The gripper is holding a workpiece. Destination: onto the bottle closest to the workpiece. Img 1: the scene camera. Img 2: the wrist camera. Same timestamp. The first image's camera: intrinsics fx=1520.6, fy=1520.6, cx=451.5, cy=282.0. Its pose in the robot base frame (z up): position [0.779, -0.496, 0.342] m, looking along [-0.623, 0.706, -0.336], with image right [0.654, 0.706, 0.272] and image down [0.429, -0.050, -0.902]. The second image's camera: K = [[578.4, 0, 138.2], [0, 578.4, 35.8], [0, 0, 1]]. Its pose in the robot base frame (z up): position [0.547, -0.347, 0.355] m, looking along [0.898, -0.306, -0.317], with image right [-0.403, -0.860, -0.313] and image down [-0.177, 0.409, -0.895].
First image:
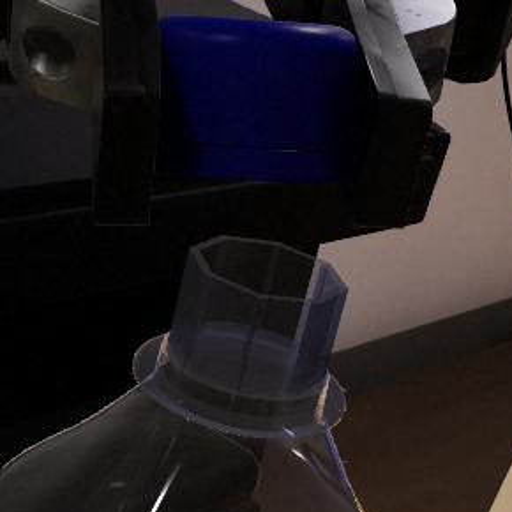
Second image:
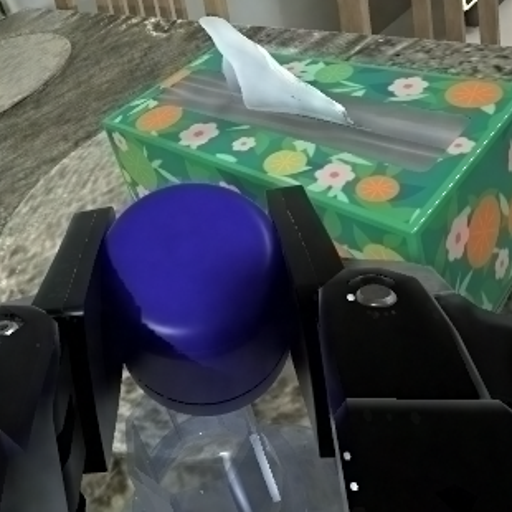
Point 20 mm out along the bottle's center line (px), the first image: (301, 140)
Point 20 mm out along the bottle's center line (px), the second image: (151, 342)

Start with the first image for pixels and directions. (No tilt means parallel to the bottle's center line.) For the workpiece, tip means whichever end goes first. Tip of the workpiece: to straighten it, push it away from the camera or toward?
Away
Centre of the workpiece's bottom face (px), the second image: (203, 321)

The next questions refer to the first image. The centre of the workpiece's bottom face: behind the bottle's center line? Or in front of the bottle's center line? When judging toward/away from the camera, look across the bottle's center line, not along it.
In front
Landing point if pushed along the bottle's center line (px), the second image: (228, 388)
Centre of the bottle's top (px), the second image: (187, 427)

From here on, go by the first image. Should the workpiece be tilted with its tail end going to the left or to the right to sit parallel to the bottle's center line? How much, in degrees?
11 degrees right

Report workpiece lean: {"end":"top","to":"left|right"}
{"end":"top","to":"left"}
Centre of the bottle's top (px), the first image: (269, 267)
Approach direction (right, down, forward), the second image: [0.31, 0.90, 0.32]

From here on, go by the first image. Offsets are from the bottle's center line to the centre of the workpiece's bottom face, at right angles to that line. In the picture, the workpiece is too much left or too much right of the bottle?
Too much left

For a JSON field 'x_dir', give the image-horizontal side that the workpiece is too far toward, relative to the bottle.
left
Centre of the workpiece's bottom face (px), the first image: (248, 171)
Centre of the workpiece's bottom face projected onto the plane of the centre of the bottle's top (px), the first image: (222, 275)
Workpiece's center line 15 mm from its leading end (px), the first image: (253, 61)
